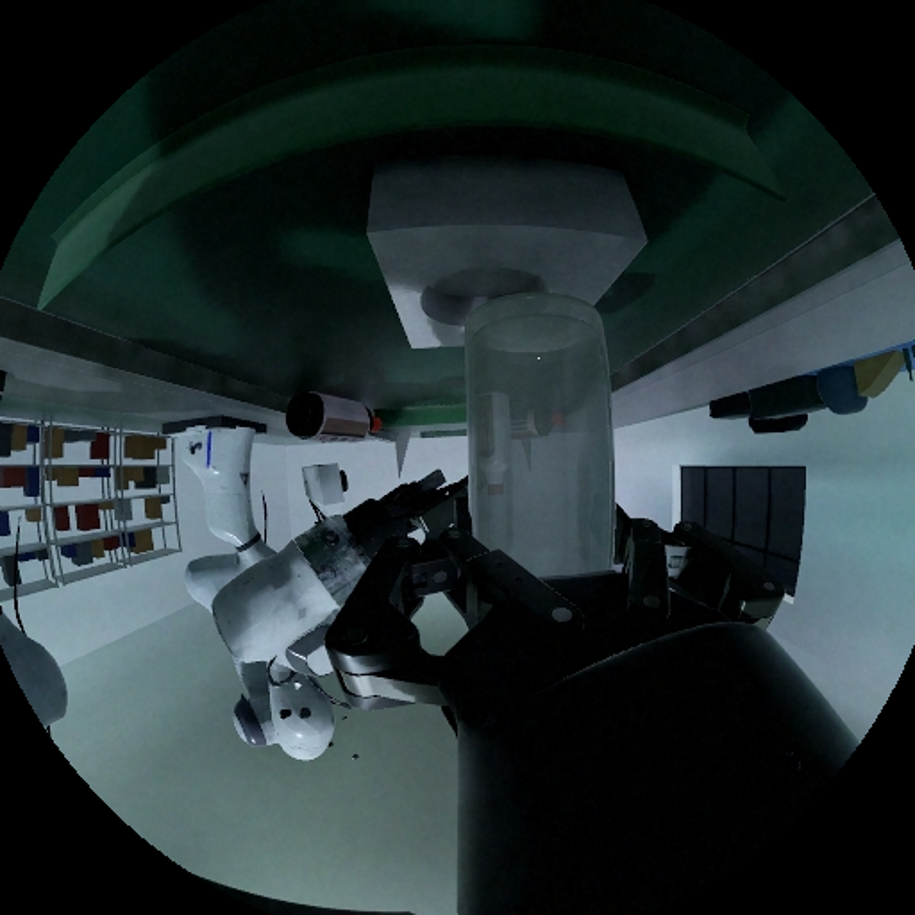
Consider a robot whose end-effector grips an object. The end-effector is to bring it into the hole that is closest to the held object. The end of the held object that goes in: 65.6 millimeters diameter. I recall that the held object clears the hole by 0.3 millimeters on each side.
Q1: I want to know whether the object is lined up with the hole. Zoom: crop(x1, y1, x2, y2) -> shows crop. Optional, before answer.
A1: crop(330, 160, 830, 660)
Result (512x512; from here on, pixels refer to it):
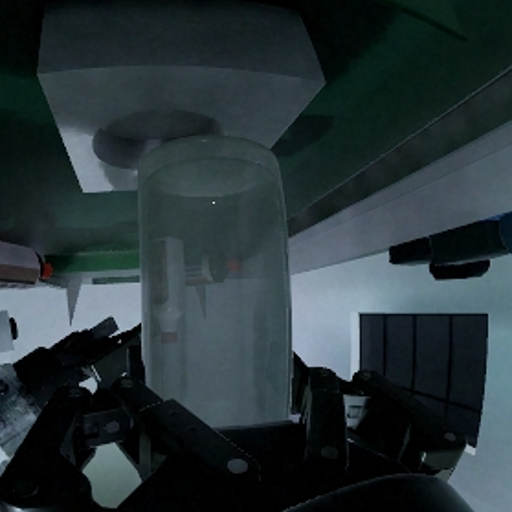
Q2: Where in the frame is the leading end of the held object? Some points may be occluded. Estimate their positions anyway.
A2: (206, 165)
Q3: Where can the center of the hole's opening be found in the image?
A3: (159, 145)
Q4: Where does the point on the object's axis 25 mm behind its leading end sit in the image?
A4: (211, 215)
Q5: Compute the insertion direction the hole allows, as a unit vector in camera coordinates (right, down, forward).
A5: [-0.05, -1.00, 0.02]
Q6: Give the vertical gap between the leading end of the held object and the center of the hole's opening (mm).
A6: 14.6
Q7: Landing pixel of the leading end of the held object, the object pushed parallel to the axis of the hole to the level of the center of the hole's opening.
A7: (203, 138)
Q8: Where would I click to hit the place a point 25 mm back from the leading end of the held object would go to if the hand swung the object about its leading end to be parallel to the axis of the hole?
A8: (212, 215)
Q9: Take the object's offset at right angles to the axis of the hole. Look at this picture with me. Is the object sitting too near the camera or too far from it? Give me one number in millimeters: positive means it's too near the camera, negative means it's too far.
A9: +4.1 mm
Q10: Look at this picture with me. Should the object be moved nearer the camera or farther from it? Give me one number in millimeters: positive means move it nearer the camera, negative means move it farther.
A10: -4.1 mm
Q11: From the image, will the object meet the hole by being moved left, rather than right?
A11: Yes
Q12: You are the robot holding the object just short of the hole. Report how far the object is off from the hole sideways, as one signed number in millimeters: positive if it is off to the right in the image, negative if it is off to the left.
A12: +21.8 mm
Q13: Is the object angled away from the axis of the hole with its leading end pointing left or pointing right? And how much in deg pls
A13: 1.1 degrees right
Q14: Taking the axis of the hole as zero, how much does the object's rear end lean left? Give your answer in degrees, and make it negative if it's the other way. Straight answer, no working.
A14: 1.1
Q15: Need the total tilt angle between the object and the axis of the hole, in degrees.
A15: 1.2
